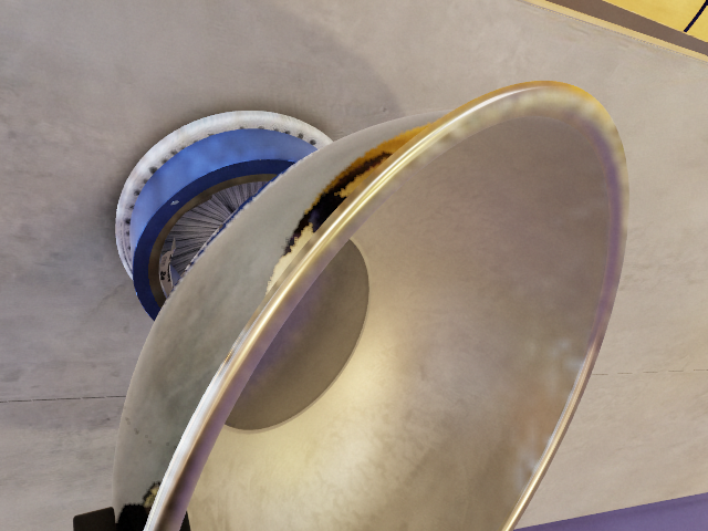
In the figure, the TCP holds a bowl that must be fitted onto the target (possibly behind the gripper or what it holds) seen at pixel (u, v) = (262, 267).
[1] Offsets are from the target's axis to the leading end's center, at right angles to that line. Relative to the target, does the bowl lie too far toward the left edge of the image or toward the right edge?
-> It lies too far toward the right edge.
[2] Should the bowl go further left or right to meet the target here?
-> left
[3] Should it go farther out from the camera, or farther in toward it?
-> Farther in toward the camera, 8.2 mm.
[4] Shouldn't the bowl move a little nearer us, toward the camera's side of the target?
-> Yes
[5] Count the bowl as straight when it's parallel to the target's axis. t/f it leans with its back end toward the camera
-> true
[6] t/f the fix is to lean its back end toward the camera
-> false
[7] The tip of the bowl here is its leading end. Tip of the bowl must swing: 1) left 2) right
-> 2
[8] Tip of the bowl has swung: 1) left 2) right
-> 1
